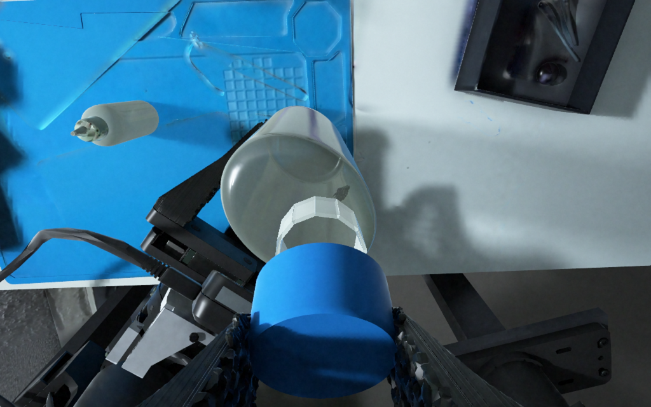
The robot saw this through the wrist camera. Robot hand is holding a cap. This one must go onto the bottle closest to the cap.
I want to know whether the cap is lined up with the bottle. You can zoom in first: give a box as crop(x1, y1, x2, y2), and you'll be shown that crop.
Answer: crop(190, 150, 410, 370)
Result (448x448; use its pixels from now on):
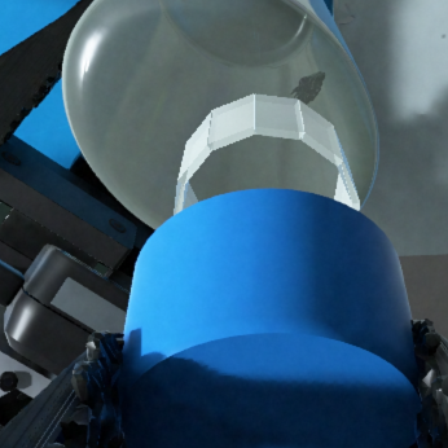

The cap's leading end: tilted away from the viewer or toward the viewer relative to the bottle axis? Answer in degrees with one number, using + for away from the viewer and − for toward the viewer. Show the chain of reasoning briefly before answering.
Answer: If it were straight, the cap would be seen about 33° from end-on
It's seen about 49° from end-on
Its back end leans 49 - 33 = 16° away from the viewer, so its leading end points toward the viewer
Answer: -16
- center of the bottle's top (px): [266, 214]
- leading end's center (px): [268, 288]
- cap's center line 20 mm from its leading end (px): [271, 418]
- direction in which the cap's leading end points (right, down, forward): [-0.02, -0.58, 0.81]
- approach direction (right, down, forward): [-0.03, -0.32, 0.95]
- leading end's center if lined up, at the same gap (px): [269, 290]
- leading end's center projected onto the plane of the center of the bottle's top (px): [265, 213]
